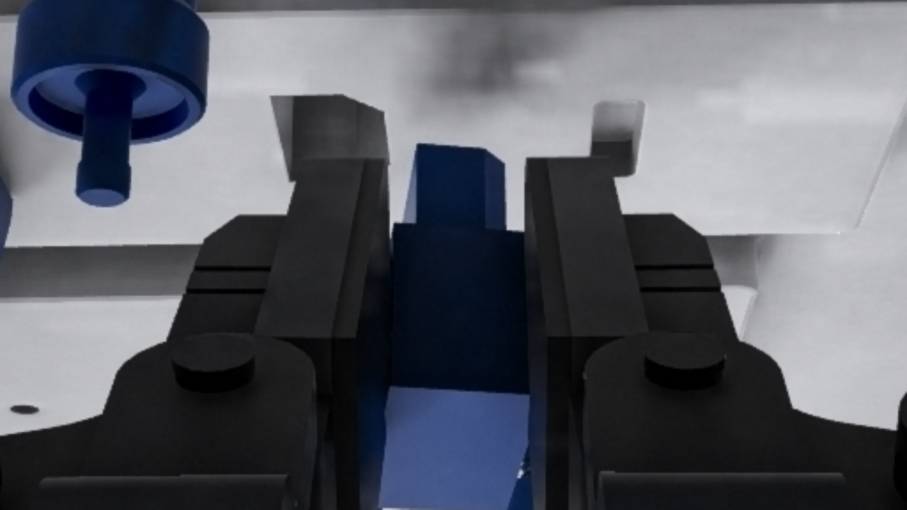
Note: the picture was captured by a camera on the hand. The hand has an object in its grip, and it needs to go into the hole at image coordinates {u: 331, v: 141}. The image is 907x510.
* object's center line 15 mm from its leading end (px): (451, 342)
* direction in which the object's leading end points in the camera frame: [-0.02, -0.81, 0.59]
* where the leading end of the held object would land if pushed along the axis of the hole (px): (450, 113)
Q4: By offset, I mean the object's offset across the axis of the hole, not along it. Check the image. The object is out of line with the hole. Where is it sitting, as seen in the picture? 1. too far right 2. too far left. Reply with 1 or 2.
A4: 1
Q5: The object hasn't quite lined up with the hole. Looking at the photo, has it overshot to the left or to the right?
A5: It has overshot to the right.
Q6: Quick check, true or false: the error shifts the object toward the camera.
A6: True
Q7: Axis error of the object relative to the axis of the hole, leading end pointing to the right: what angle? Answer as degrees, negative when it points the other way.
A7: 1
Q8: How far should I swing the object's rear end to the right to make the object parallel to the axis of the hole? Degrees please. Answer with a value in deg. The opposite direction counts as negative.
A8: 1
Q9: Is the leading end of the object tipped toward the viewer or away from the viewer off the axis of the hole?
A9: away
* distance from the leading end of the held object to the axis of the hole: 1.27 cm
